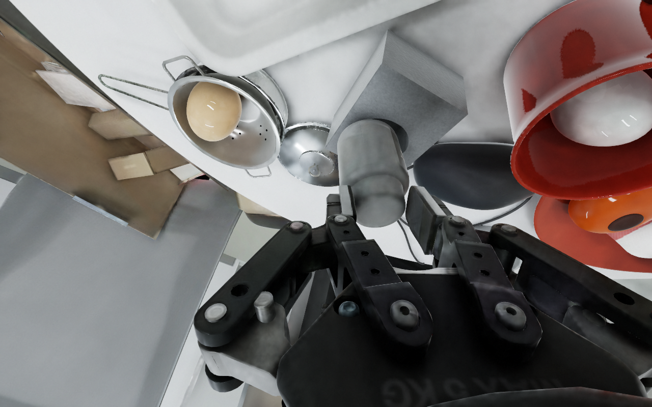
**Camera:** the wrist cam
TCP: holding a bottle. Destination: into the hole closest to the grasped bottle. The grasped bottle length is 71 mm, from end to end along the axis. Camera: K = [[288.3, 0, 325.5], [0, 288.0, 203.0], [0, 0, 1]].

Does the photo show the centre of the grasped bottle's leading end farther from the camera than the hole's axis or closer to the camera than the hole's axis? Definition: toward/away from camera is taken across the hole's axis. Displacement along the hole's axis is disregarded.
Closer

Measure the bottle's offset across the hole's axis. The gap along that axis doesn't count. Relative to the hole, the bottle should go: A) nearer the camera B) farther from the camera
B

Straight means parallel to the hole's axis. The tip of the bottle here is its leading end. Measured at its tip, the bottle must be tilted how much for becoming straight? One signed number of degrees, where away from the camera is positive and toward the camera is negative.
-11°

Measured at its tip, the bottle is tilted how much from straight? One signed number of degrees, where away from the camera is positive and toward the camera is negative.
+11°

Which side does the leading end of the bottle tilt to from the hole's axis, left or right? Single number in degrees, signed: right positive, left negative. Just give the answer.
-11

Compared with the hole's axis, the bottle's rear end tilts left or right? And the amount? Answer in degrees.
Right, 11 degrees

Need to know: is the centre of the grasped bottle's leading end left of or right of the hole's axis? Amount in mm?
Left, 8 mm

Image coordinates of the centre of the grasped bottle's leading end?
(366, 143)

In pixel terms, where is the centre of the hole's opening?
(377, 141)

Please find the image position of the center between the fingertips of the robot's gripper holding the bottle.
(377, 200)

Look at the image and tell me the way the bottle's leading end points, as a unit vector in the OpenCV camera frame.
[0.00, -0.69, 0.73]

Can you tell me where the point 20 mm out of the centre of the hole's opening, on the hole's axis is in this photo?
(374, 160)

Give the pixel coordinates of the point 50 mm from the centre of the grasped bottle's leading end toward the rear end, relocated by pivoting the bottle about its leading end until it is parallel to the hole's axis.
(357, 196)

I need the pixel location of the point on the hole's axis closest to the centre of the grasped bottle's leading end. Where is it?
(376, 147)

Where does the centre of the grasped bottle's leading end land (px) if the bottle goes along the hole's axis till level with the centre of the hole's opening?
(367, 138)

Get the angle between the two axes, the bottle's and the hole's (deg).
16 degrees
